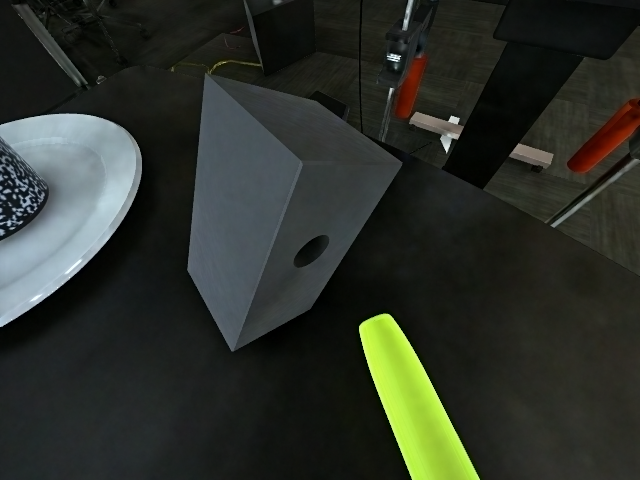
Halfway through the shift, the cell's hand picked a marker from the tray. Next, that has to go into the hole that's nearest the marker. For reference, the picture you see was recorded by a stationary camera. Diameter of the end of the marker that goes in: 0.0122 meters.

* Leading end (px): [373, 319]
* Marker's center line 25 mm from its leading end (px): [423, 432]
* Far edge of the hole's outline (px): [317, 258]
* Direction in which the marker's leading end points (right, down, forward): [-0.33, -0.81, 0.48]
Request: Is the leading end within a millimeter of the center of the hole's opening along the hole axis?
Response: No
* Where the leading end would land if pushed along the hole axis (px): [309, 246]
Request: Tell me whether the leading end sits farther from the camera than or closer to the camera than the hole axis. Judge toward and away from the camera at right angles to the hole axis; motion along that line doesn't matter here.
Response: Closer
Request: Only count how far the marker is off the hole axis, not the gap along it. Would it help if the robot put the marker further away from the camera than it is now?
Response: Yes
